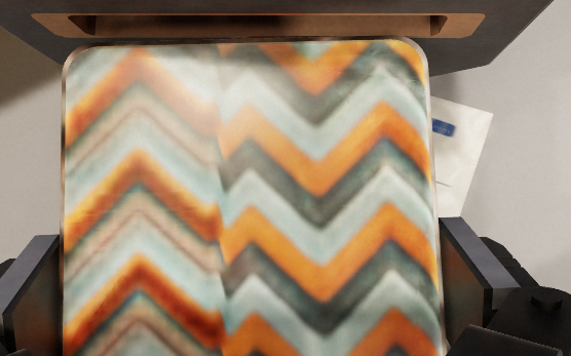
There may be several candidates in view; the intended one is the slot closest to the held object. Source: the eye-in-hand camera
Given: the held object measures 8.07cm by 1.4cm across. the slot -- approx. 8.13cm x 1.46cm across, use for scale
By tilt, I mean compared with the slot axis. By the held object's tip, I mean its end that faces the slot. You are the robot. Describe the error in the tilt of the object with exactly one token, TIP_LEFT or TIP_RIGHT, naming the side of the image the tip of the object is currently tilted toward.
TIP_LEFT

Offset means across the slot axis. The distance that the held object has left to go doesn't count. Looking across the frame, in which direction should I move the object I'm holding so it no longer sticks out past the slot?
To the right.

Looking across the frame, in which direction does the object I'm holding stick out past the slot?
To the left.

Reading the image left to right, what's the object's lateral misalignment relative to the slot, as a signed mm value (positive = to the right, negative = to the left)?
-2 mm

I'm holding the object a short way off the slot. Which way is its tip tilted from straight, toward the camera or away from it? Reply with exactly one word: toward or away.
toward

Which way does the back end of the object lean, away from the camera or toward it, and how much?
Away from the camera, 2 degrees.

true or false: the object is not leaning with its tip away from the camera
true

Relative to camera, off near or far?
Far

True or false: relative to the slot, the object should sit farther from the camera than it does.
False
